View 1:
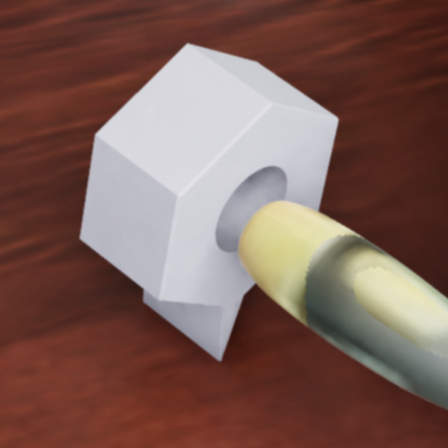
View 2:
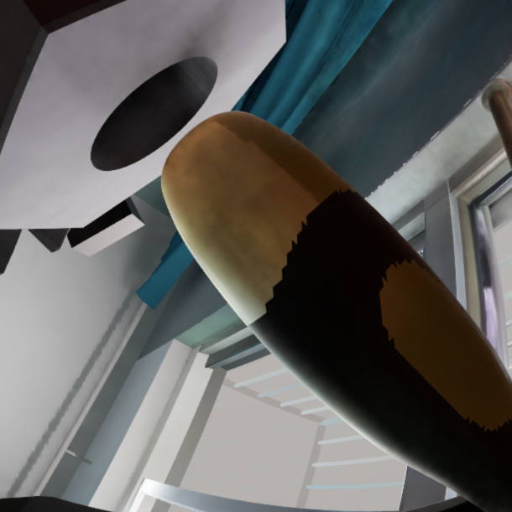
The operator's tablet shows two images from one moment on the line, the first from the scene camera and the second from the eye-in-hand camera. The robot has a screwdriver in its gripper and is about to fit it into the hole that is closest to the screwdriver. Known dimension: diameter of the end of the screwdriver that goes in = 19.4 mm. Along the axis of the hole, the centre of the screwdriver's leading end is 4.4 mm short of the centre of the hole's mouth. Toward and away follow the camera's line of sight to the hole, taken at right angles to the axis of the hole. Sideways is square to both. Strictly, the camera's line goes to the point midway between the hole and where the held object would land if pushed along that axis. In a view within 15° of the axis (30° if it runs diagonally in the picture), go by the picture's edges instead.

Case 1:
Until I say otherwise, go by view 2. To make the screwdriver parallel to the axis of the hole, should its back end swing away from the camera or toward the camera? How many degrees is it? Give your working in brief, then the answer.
If it were straight, the screwdriver would be seen about 74° from end-on
It's seen about 68° from end-on
Its back end leans 74 - 68 = 6° toward the camera, so its leading end points away from the camera
So: Away, 6 degrees

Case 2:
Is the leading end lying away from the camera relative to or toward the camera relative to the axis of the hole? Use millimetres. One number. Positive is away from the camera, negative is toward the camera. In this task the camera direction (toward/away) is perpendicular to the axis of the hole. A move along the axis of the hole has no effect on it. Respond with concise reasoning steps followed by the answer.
View 2: leading end at (195, 140), hole at (157, 117)
View 1: leading end at (253, 225), hole at (251, 209)
Let g be the gap along the axis, d the offset away from view 2's camera, and s the offset to the right in view 2
s ≈ 1.7 mm
In view 2 it looks 5.5 mm out along the axis: 0.93 g + 0.37 d - 0.01 s = 5.5
In view 1 it looks 2.2 mm out along the axis: 0.87 g - 0.48 d + 0.09 s = 2.2
Solving: g = 4.4 mm, d = 3.8 mm
So: 3.8

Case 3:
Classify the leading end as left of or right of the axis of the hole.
Right
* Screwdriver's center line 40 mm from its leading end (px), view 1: (412, 335)
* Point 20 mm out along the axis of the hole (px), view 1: (323, 262)
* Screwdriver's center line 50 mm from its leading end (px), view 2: (454, 413)
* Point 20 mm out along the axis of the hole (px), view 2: (265, 238)
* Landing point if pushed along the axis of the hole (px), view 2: (174, 116)
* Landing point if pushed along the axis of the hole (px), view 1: (238, 214)

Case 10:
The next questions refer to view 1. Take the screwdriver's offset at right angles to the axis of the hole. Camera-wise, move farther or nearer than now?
Farther

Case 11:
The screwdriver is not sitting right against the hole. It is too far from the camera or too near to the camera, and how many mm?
Too near to the camera, by 3.4 mm.
